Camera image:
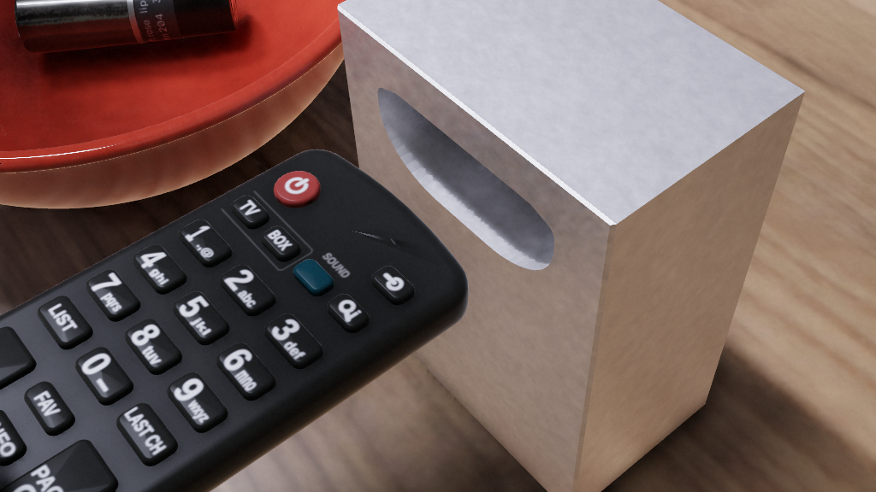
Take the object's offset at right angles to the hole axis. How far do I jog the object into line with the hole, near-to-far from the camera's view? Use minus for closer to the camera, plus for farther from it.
-6.7 mm

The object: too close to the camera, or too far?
Too far
